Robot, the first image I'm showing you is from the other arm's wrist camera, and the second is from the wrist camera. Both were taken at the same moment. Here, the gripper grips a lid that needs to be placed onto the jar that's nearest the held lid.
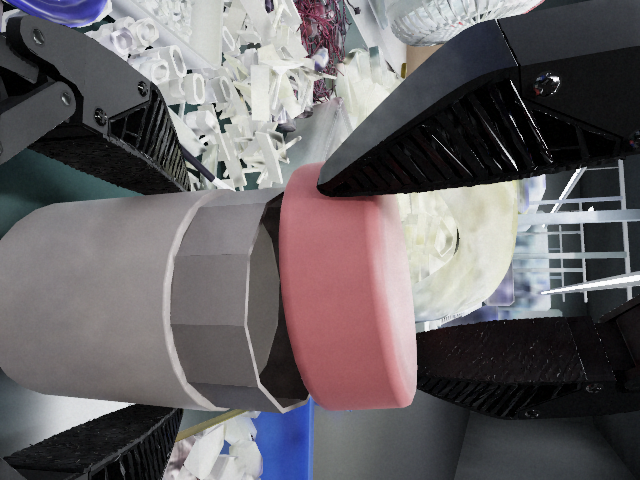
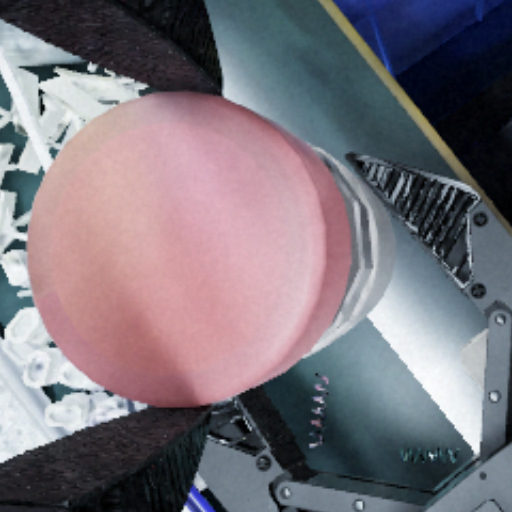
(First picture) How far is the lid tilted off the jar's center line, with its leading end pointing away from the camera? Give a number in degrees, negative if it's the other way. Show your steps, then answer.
Leading end at (320, 284)
20 mm back along its center line: (380, 277)
If it were straight, that would be at (379, 284)
The difference has a component of 1.2 px further from the camera
At about 0.72 px/mm, that's 1.2 / 0.72 = 1.7 mm
Its tail end leans asin(1.7 / 20) = 5° that way, so its leading end points nearer to the camera
Final answer: -5

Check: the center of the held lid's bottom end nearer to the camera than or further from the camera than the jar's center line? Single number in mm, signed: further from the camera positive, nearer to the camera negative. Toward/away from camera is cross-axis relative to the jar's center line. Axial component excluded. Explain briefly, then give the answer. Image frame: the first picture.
The first picture: leading end at (320, 284), jar at (299, 297)
The second picture: leading end at (216, 249), jar at (241, 248)
Let g be the gap along the axis, d the offset away from the first picture's camera, and s the offset downward in the first picture
s ≈ -4.1 mm
In the first picture it looks 7.2 mm out along the axis: 0.92 g + 0.39 d + 0.01 s = 7.2
In the second picture it looks 0.5 mm across the axis (down is positive): -0.74 d - 0.68 s = 0.5
Solving: g = 6.6 mm, d = 3.1 mm
Final answer: +3.1
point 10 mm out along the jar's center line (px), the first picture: (327, 297)
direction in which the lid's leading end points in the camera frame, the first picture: [-0.96, 0.14, 0.25]
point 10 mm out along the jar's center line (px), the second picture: (231, 248)
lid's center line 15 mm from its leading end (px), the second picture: (190, 248)
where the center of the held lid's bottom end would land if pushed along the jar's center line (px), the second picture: (223, 249)
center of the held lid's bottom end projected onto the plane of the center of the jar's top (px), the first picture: (302, 284)

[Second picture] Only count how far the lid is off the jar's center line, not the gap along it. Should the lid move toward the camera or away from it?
toward

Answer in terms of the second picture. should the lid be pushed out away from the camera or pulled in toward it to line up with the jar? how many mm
pulled in toward the camera, 5.1 mm
